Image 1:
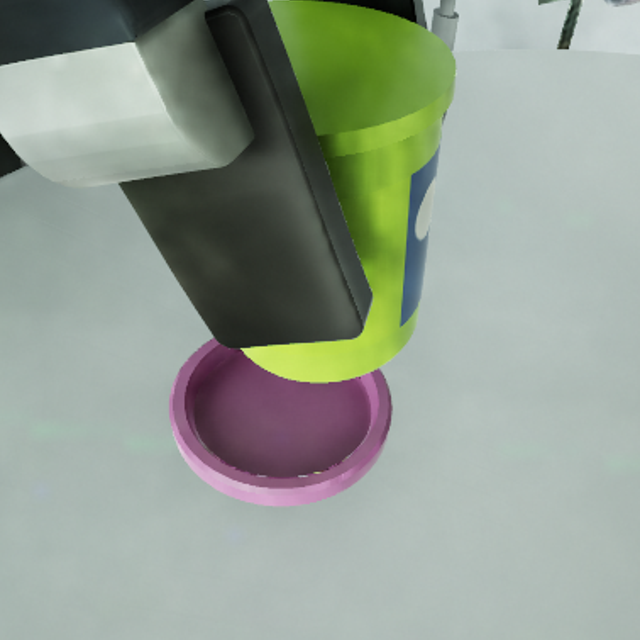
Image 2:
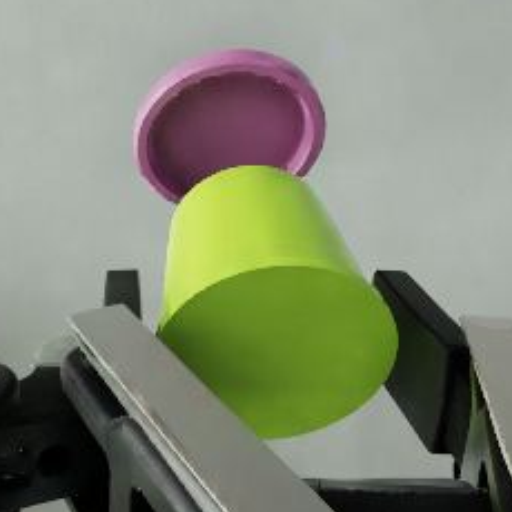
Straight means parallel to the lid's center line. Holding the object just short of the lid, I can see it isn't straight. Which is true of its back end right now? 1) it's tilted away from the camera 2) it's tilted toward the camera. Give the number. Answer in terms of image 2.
2

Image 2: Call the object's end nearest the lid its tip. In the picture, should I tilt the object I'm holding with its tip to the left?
No

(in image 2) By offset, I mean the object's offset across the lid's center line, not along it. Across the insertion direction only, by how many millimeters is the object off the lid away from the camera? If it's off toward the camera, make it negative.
+9.4 mm

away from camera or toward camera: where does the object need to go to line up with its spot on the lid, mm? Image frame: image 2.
toward camera, 9.4 mm
